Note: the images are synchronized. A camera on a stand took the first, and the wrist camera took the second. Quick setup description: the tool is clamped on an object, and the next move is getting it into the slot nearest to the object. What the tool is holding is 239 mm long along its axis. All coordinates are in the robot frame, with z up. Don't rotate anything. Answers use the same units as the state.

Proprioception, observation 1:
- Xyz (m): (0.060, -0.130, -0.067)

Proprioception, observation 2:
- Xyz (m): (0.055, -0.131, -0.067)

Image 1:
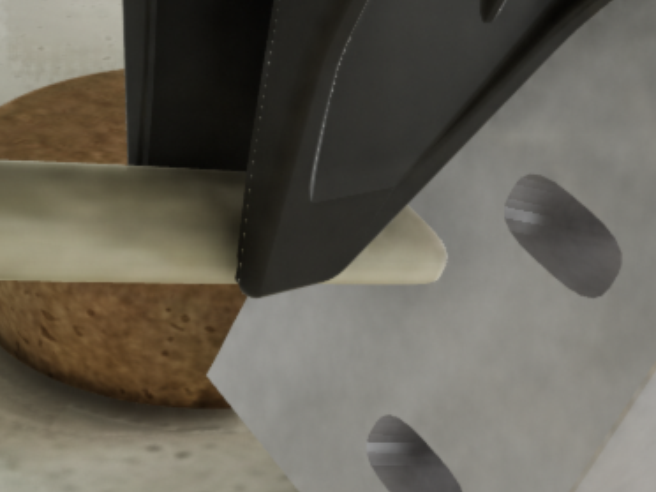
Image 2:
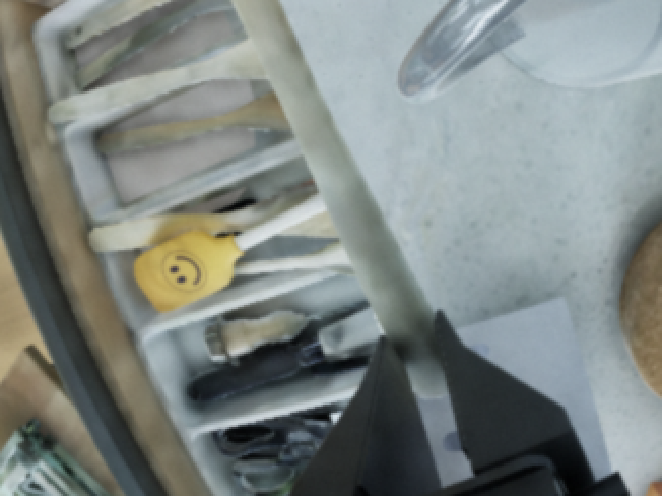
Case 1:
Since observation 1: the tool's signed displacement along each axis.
(-0.005, -0.001, 0.000)
